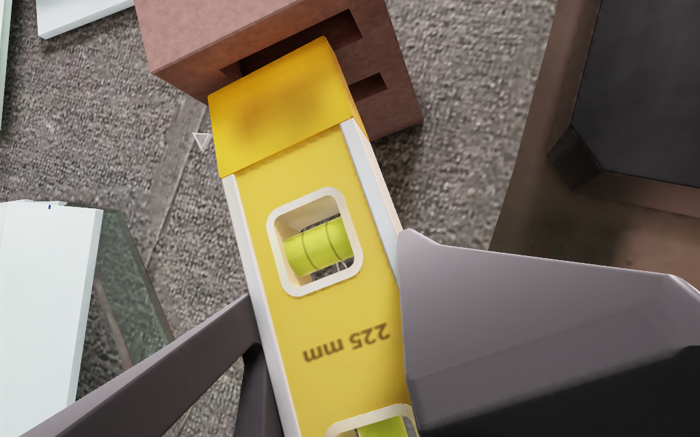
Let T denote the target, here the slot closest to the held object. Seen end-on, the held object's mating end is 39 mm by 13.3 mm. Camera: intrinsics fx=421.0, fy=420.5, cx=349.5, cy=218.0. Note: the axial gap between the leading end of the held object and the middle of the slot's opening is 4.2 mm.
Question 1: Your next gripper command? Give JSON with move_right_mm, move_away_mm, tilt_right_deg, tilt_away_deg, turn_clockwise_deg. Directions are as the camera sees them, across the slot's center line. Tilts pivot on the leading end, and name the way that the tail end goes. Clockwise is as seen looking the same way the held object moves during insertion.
{"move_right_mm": 8.0, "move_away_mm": -0.1, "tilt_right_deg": -1, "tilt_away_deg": 8, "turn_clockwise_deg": -1}
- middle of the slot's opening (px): (292, 53)
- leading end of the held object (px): (270, 73)
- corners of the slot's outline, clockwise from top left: (218, 69), (349, 8), (363, 37), (246, 90)
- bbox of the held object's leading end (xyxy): [206, 33, 333, 107]
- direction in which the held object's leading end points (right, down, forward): [-0.31, -0.90, 0.31]
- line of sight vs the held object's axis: 51.1 degrees
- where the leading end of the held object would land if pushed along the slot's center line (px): (266, 60)
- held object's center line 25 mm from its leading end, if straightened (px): (292, 150)
